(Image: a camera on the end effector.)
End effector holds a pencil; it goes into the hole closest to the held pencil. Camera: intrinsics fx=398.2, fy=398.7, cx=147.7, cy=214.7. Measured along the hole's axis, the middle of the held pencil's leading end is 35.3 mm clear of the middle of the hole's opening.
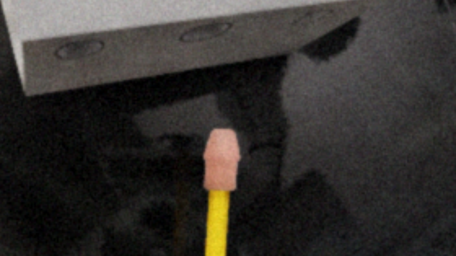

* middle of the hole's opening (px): (205, 32)
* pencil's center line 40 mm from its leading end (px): (216, 234)
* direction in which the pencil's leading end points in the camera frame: [0.04, -0.99, -0.16]
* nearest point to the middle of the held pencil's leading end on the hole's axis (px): (224, 129)
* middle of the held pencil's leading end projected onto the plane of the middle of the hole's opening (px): (204, 32)
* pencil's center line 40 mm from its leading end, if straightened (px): (244, 232)

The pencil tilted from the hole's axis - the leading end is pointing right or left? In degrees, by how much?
right, 15 degrees

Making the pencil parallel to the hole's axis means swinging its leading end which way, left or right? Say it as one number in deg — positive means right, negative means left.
-15
